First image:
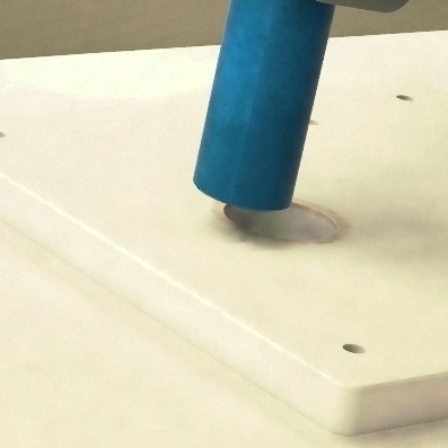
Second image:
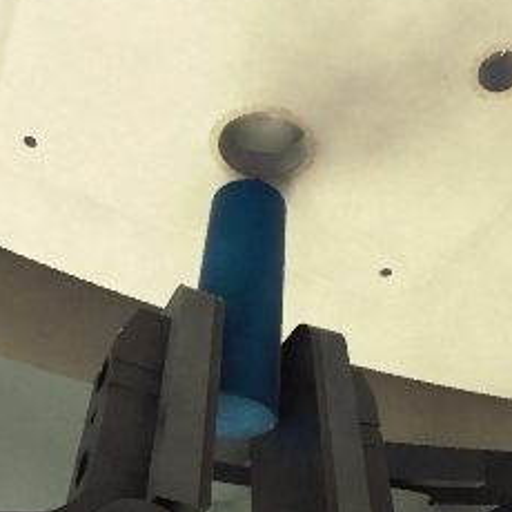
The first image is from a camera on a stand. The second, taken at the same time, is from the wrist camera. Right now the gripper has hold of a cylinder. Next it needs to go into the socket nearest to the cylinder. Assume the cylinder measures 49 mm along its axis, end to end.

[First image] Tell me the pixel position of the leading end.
x=240, y=196
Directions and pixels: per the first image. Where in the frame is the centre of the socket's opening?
x=280, y=217
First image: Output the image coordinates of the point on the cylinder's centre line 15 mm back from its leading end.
x=261, y=101
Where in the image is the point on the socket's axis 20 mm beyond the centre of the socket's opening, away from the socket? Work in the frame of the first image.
x=302, y=95
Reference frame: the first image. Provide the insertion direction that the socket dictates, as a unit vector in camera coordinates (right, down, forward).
[-0.15, 0.91, 0.39]
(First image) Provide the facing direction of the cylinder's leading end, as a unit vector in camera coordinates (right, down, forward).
[-0.20, 0.92, 0.33]
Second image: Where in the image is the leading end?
x=249, y=206
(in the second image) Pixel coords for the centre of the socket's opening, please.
x=262, y=147
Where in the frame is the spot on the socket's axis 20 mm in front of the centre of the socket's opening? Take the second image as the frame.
x=255, y=222
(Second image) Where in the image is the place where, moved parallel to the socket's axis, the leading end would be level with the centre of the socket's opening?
x=251, y=186
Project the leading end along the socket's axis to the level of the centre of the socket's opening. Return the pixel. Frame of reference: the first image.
x=234, y=230
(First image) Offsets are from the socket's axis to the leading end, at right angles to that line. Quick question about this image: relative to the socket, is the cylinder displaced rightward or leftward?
It's displaced leftward.
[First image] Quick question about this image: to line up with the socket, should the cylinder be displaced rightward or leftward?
It should be displaced rightward.
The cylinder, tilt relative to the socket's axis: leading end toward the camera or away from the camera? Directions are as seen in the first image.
toward
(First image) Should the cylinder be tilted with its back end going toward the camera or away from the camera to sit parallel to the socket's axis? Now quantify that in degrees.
4° toward
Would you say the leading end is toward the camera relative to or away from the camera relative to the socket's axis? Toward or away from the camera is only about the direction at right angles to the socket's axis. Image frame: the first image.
toward
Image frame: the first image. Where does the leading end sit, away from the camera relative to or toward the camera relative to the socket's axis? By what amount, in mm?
9.6 mm toward
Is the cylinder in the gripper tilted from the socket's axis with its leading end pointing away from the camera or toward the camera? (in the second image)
away
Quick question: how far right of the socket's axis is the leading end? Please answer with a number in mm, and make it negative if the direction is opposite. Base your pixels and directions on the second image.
-1.6
